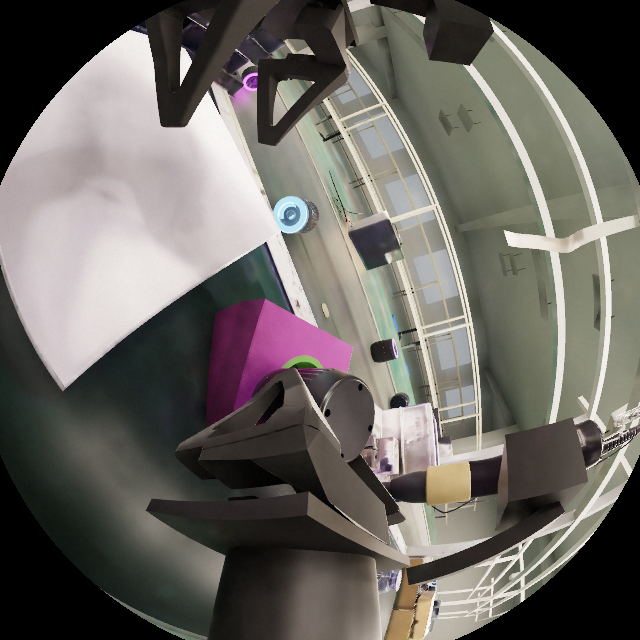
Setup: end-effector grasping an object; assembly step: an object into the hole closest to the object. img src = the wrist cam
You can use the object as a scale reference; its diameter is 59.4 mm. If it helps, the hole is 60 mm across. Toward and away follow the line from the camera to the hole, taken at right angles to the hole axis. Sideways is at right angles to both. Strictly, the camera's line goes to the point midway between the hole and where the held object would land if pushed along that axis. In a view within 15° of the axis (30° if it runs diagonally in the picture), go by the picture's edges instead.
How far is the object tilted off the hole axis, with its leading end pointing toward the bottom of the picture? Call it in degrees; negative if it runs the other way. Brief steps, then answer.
Leading end at x=282, y=406
50 mm back along its center line: x=332, y=418
If it were straight, that would be at x=337, y=425
The difference has a component of 6.4 px toward the top of the picture
At about 1.64 px/mm, that's 6.4 / 1.64 = 3.9 mm
Its back end leans asin(3.9 / 50) = 4° that way, so its leading end points toward the bottom of the picture
Answer: 4
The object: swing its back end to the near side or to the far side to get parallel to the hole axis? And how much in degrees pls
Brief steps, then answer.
If it were straight, the object would be seen about 45° from end-on
It's seen about 37° from end-on
Its back end leans 45 - 37 = 8° to the near side, so its leading end points to the far side
Answer: 8 degrees to the far side
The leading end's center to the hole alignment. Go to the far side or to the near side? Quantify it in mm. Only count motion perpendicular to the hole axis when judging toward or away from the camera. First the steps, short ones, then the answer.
Leading end at x=282, y=406, hole at x=301, y=396
Gap along the axis ≈ 9.3 mm
Pushed straight in, it lands at x=274, y=403
Its miss has a component of 23.0 px to the near side
Scale that way ≈ 0.87 px/mm
Offset = 23.0 / 0.87 = 26.4 mm
Answer: 26.4 mm to the far side
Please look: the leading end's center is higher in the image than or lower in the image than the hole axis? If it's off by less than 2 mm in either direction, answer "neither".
lower
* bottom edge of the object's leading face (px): x=272, y=442
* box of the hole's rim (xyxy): [273, 361, 324, 429]
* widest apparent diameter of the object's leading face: 75 px
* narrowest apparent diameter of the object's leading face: 62 px
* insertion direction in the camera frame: [-0.76, -0.01, 0.65]
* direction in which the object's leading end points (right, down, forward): [-0.70, 0.13, 0.71]
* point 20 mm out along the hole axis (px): x=319, y=401
